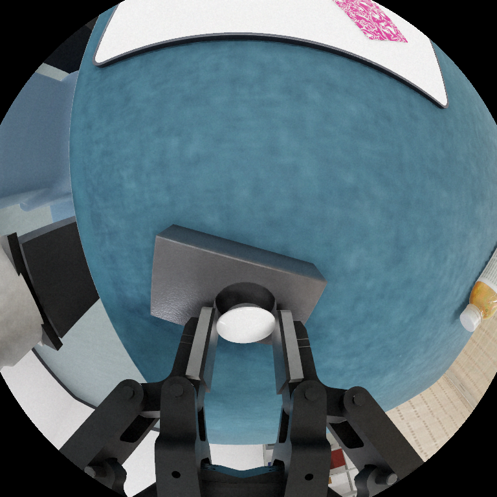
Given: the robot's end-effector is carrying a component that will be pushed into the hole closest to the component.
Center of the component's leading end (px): [245, 315]
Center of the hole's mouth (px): [245, 309]
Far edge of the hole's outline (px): [245, 331]
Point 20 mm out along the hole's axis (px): [245, 336]
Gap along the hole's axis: 4.8 mm
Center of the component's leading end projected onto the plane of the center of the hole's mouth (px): [245, 310]

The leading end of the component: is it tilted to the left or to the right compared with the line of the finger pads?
Left

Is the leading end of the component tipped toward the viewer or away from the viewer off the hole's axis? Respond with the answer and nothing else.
Toward

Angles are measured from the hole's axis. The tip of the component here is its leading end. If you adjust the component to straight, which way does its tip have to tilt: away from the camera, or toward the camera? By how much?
Away from the camera, 11 degrees

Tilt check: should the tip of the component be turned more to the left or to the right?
right

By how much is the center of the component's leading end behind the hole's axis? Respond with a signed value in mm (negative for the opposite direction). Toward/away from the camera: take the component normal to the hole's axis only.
0.6
